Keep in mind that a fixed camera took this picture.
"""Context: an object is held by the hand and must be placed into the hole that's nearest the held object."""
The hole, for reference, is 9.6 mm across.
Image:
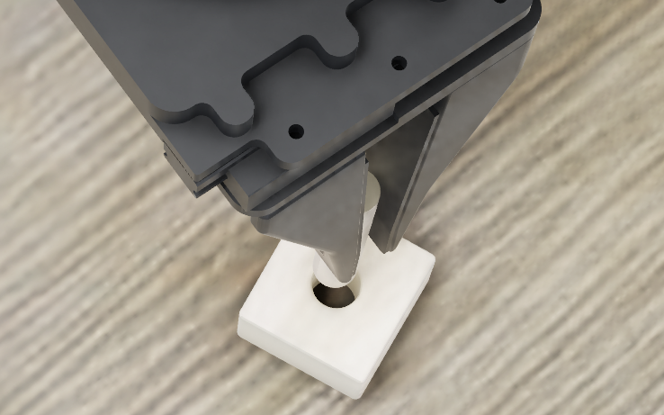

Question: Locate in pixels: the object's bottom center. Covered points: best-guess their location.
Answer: [334, 267]
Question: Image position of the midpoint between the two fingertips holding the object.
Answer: [348, 241]
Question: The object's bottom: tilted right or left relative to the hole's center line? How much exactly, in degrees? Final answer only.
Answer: left, 0.1 degrees
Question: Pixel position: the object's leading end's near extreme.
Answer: [329, 288]
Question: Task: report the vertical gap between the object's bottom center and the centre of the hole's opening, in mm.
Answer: 2.5 mm
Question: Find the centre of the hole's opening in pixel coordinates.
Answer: [336, 283]
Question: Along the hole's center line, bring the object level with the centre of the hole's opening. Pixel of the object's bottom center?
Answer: [333, 270]
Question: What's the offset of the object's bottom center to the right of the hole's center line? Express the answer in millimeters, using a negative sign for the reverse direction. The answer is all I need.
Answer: -1.1
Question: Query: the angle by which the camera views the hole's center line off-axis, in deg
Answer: 15.9 degrees
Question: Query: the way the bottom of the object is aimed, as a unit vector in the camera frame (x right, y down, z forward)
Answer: [-0.07, 0.30, 0.95]
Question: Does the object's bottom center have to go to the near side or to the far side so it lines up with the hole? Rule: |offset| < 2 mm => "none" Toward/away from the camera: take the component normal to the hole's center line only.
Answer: near side
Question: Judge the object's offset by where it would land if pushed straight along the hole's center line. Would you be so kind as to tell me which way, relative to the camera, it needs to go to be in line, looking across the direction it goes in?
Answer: Toward the camera
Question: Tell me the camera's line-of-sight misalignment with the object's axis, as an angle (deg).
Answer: 17.1 degrees
